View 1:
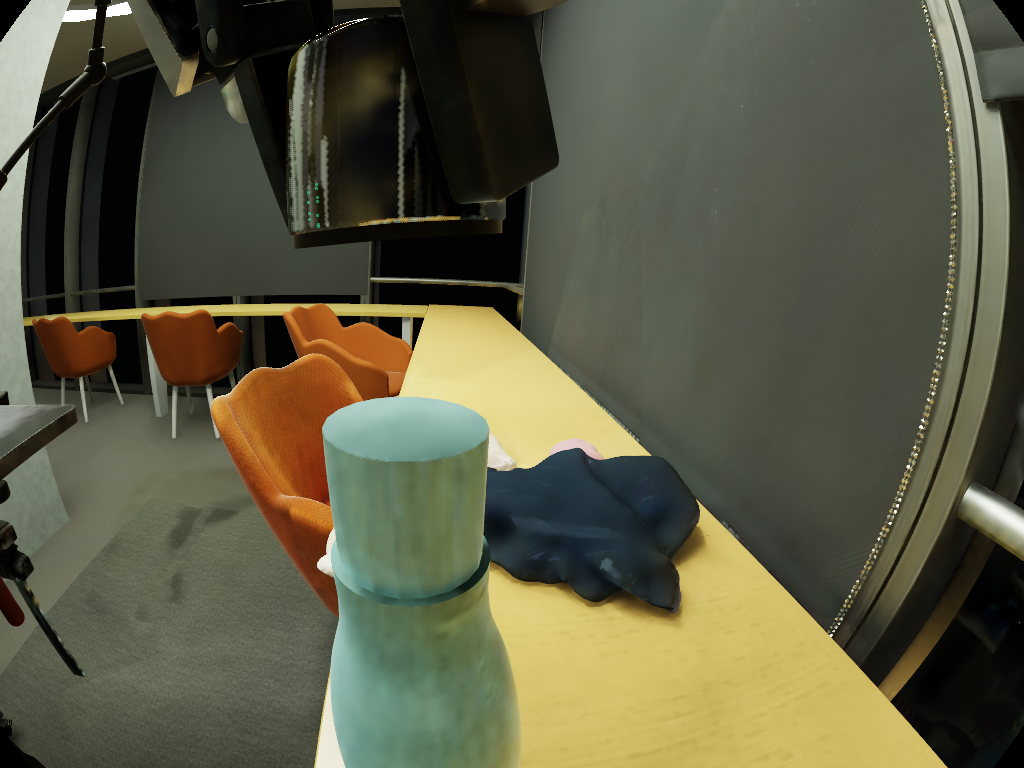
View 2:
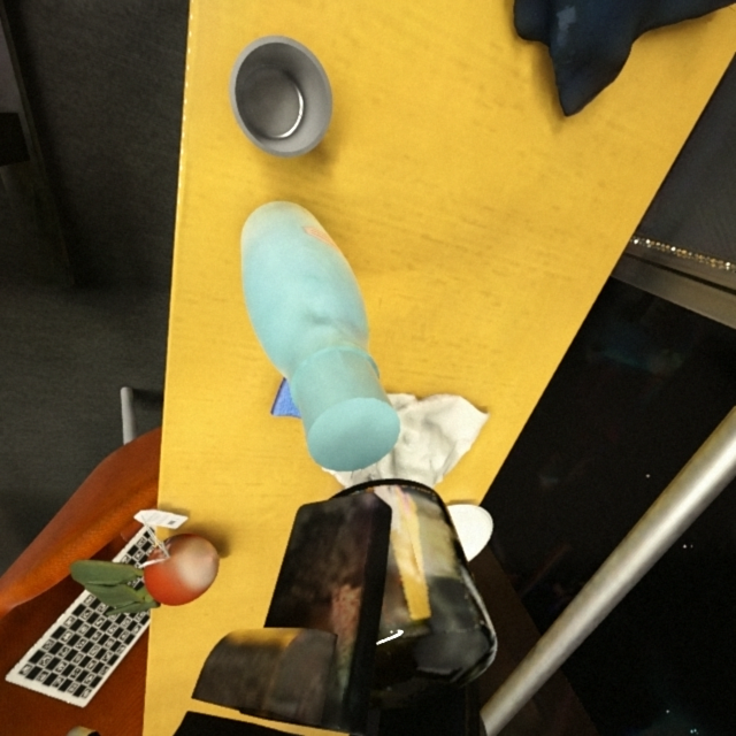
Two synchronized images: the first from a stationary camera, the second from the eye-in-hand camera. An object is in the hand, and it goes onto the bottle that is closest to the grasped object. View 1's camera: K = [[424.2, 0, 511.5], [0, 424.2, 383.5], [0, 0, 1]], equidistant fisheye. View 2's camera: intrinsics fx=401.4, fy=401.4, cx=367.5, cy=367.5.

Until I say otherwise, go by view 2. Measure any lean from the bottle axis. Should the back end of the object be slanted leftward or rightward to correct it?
It should be slanted rightward.

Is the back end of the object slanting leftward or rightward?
It slants leftward.

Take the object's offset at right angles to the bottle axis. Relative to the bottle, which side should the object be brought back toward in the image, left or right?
Right

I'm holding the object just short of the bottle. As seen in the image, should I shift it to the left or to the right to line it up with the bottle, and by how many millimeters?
To the right, 2.3 mm

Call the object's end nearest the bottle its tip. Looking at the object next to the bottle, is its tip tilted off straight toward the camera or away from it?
Its tip is tilted off toward the camera.

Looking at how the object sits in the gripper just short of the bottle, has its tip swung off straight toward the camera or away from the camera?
Its tip has swung 2° toward the camera.
